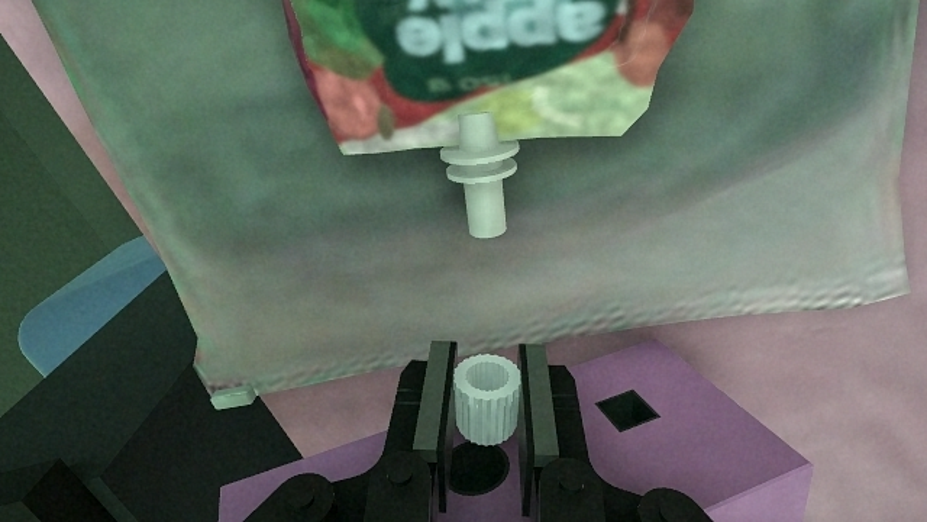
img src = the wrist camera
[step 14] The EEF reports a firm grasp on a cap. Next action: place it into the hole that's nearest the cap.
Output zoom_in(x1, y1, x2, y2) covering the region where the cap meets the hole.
zoom_in(430, 340, 600, 510)
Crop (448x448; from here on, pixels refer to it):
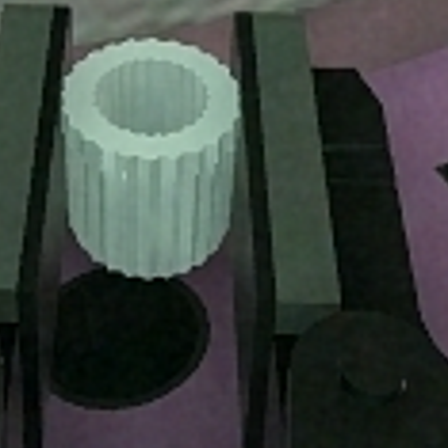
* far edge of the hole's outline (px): (108, 274)
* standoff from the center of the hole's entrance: 1.47 cm

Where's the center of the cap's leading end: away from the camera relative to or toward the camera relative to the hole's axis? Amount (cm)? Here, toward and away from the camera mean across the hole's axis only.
toward, 0.08 cm

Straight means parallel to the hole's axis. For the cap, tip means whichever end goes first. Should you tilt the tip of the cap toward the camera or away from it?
toward

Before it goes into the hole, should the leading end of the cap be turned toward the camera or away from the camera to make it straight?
toward
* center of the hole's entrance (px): (117, 333)

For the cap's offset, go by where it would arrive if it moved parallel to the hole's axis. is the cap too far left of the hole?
no

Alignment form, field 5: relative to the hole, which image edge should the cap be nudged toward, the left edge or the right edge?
Left edge
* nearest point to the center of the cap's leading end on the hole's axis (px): (99, 228)
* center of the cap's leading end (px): (148, 226)

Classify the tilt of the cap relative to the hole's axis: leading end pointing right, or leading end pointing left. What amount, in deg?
left, 7°

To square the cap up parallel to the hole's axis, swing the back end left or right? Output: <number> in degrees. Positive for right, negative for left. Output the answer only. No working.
-7
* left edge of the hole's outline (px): (36, 346)
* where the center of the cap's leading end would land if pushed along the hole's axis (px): (164, 331)
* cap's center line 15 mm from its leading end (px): (150, 113)
